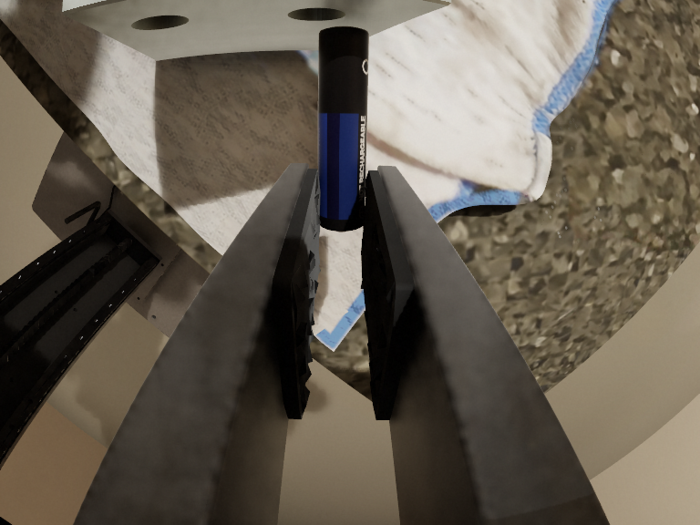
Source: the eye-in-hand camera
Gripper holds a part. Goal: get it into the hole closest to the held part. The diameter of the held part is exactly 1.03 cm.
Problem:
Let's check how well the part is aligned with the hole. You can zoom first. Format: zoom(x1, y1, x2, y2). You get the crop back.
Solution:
zoom(220, 0, 440, 220)
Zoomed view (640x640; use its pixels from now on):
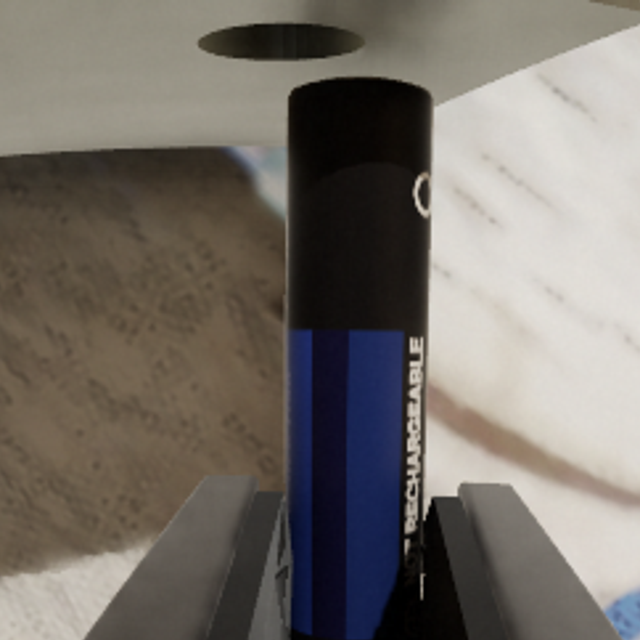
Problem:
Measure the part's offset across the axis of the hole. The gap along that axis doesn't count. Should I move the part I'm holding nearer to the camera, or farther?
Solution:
I should move it nearer.
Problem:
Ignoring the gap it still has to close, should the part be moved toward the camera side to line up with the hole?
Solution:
Yes
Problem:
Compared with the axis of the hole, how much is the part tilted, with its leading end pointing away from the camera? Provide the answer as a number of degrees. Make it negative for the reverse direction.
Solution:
1
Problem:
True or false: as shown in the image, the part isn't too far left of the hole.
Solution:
True
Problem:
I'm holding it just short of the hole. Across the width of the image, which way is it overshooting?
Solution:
To the right.
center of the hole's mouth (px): [281, 43]
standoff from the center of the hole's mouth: 2.7 mm
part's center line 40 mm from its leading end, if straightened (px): [355, 616]
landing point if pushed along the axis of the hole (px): [361, 51]
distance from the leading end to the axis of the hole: 6.1 mm
